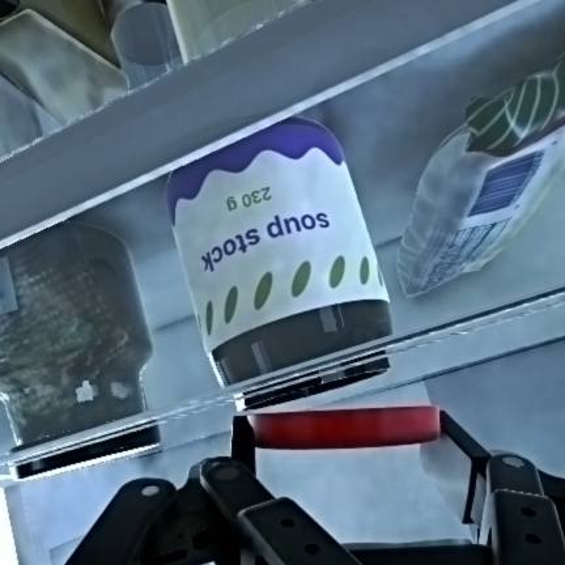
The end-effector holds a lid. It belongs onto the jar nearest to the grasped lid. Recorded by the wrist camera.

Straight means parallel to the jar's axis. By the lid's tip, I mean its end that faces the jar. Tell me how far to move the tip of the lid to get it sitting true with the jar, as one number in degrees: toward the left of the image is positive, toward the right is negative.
12°
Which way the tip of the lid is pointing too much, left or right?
It points too much to the right.
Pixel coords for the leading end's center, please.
(340, 410)
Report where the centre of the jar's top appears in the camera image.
(314, 391)
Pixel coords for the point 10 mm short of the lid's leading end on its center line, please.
(341, 439)
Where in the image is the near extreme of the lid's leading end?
(342, 409)
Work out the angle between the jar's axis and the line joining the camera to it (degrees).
87 deg
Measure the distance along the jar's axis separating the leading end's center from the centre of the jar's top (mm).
8.9 mm
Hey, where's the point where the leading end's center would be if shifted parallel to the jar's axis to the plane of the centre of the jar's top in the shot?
(333, 385)
